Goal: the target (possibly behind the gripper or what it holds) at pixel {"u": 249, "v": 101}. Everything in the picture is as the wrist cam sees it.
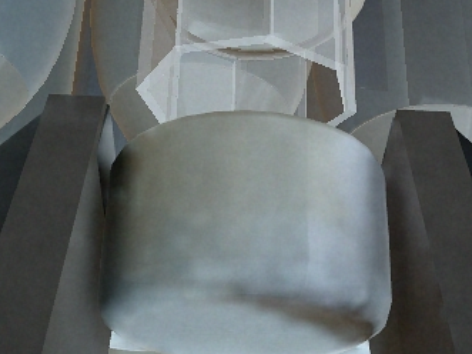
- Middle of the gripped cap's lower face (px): (247, 183)
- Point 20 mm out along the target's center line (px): (245, 258)
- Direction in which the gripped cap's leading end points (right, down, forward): [0.01, -0.90, 0.44]
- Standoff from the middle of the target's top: 0.0097 m
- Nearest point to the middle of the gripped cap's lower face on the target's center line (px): (247, 173)
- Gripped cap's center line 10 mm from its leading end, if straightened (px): (246, 263)
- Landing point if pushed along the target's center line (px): (249, 112)
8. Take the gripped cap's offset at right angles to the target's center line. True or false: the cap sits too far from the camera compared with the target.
True
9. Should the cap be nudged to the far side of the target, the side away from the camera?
No
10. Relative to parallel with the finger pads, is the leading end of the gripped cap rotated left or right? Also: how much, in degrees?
0°
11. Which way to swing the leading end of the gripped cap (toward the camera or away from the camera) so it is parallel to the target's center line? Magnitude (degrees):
3° toward
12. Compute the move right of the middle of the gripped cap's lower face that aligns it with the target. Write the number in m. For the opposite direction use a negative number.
-0.0001
